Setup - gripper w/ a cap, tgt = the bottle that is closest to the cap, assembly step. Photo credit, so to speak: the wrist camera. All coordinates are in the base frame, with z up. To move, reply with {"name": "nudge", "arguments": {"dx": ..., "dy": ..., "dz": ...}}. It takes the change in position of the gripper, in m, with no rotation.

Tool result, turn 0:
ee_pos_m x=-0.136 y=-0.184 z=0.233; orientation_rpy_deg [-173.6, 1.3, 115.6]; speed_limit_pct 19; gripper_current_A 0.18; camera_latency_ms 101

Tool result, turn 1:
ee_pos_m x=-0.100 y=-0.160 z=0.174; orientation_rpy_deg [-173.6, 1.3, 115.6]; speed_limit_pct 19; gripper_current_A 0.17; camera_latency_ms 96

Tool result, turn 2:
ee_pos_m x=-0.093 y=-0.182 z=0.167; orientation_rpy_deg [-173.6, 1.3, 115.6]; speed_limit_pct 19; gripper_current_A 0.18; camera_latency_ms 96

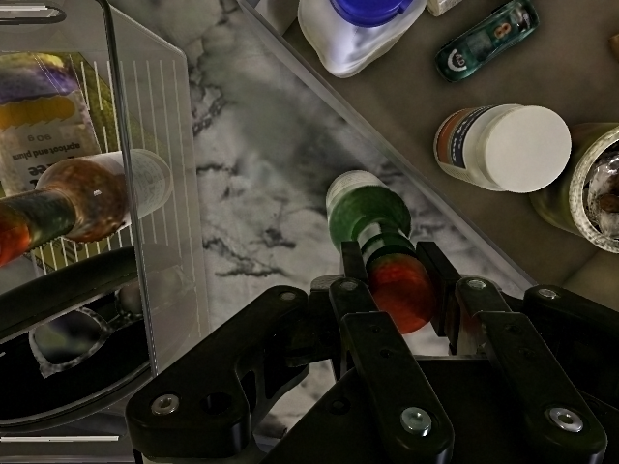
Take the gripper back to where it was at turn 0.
{"name": "nudge", "arguments": {"dx": -0.043, "dy": -0.002, "dz": 0.066}}
